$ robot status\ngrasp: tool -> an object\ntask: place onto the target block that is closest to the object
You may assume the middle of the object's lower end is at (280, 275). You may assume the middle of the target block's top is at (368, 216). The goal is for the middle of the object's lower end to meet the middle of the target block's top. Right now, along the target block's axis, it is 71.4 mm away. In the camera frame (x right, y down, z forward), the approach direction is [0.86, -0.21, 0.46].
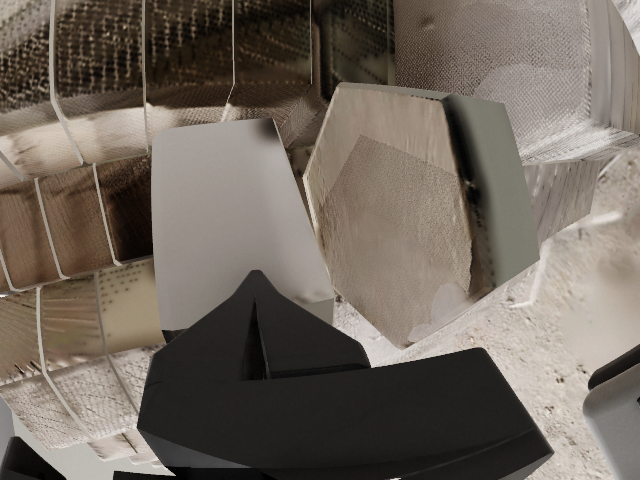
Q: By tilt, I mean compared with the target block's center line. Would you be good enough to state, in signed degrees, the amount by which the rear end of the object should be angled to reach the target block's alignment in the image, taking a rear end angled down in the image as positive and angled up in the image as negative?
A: +4°
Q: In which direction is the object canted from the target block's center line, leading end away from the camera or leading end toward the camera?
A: Toward
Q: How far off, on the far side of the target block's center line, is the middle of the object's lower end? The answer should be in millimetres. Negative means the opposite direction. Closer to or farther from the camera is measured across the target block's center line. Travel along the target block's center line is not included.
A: +27.2
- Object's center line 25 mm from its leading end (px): (247, 281)
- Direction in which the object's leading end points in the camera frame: [0.93, -0.16, 0.32]
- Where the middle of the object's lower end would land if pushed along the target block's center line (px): (358, 253)
